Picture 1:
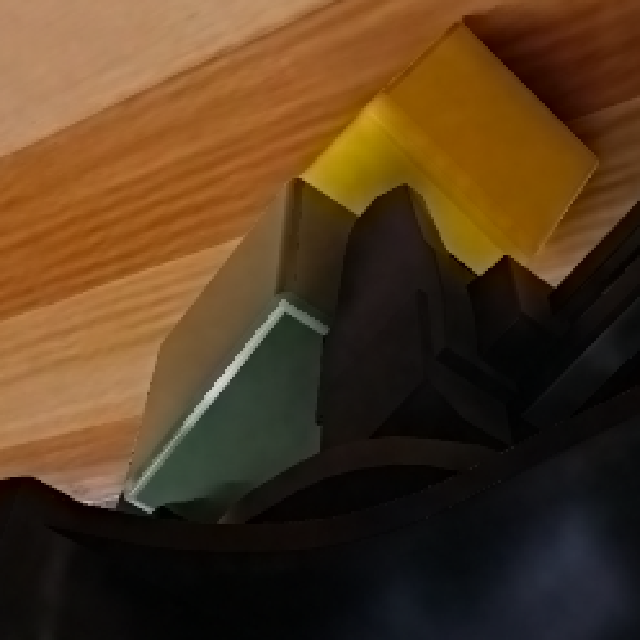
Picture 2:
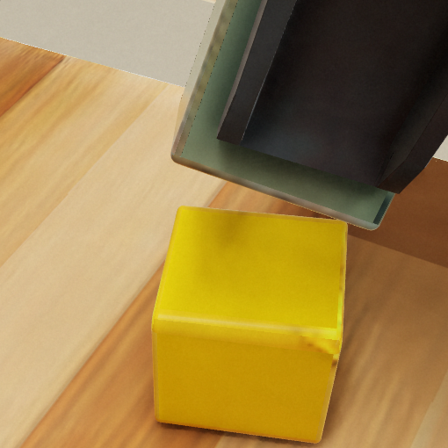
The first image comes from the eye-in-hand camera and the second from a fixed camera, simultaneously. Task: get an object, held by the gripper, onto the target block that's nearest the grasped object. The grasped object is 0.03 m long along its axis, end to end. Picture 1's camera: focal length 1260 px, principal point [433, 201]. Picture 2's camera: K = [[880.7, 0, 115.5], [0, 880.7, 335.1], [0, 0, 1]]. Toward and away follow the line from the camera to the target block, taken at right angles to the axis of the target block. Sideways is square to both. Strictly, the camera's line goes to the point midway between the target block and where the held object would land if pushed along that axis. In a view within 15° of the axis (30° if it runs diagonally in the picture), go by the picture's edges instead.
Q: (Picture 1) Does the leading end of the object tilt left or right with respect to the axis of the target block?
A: Left
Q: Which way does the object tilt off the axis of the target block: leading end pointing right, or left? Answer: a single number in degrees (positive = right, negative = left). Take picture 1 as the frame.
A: -18
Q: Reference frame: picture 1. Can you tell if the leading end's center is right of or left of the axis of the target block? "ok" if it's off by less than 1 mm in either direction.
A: ok
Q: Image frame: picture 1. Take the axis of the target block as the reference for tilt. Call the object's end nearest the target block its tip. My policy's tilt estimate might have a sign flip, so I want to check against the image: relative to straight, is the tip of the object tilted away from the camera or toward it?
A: The tip is tilted away from the camera.
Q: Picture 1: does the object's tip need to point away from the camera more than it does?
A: no
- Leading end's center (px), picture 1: [323, 322]
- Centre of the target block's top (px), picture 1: [390, 238]
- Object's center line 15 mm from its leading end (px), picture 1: [321, 389]
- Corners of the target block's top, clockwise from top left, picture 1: [368, 101], [532, 263], [410, 359], [261, 214]
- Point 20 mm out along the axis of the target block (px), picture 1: [319, 320]
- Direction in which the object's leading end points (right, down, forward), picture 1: [-0.06, -0.41, 0.91]
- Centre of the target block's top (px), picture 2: [254, 265]
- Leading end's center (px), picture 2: [267, 168]
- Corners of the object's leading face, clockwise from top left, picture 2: [176, 111], [347, 172], [377, 236], [167, 163]
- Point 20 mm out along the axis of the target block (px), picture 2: [263, 168]
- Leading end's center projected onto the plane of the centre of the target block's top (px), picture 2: [257, 264]
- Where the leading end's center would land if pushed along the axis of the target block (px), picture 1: [394, 239]
